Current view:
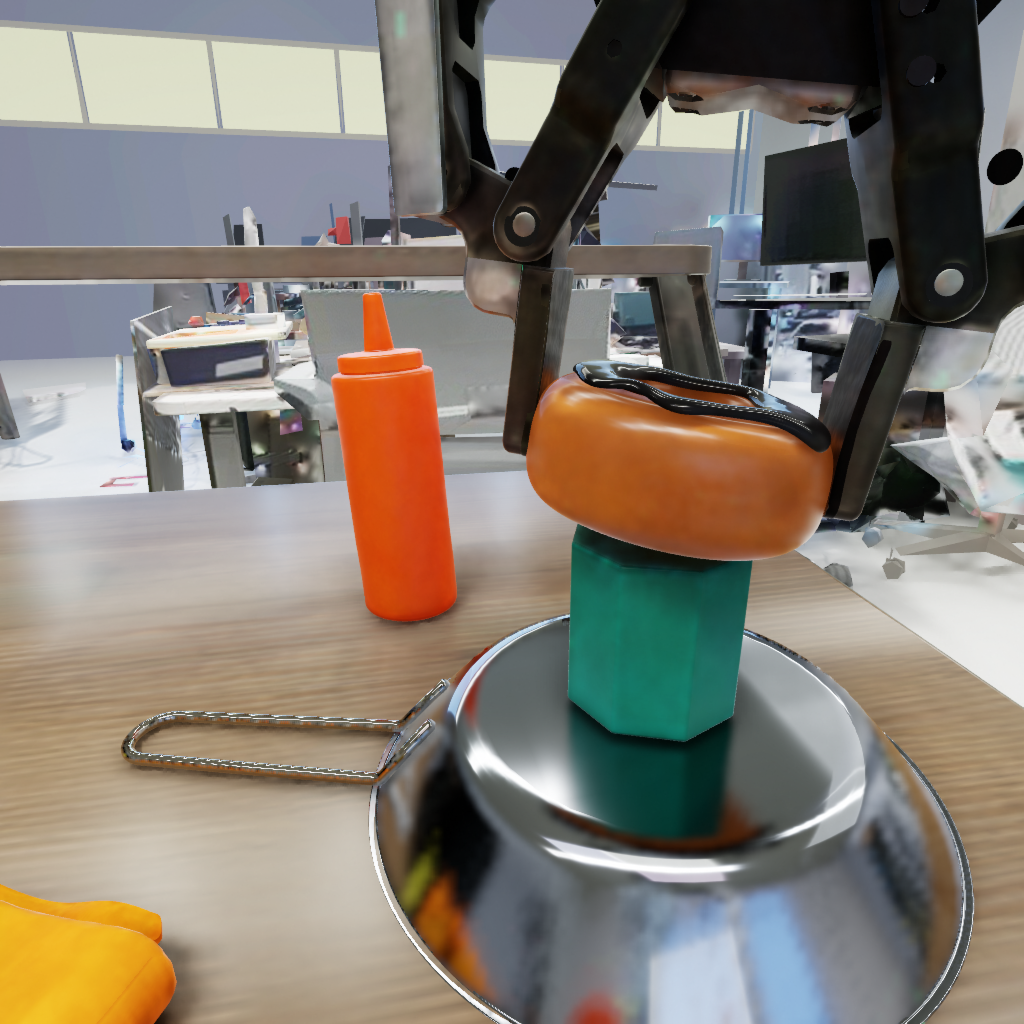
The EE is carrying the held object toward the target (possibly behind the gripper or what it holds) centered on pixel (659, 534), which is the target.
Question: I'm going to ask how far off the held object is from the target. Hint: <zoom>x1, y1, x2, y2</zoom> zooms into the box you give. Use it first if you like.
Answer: <zoom>430, 330, 830, 730</zoom>
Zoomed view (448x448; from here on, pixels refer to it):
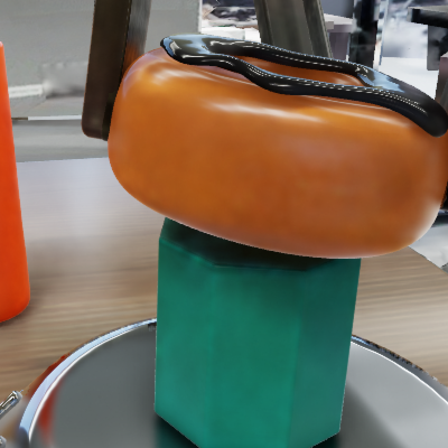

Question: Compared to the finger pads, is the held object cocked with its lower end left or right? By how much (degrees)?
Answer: 0 deg

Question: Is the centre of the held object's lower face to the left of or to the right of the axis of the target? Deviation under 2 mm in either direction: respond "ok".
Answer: ok

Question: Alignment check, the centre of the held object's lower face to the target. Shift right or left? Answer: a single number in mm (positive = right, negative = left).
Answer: 0

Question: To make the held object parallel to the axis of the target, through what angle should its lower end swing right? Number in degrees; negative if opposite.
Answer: 8

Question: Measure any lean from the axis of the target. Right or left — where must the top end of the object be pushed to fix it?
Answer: It must be pushed to the left.

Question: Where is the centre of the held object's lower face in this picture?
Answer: (259, 203)

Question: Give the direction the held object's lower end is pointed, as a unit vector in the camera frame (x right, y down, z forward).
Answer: [-0.13, 0.92, 0.36]

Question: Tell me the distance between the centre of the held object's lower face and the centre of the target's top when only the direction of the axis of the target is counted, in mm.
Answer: 5

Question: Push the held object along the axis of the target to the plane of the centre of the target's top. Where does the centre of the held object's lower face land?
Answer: (257, 228)
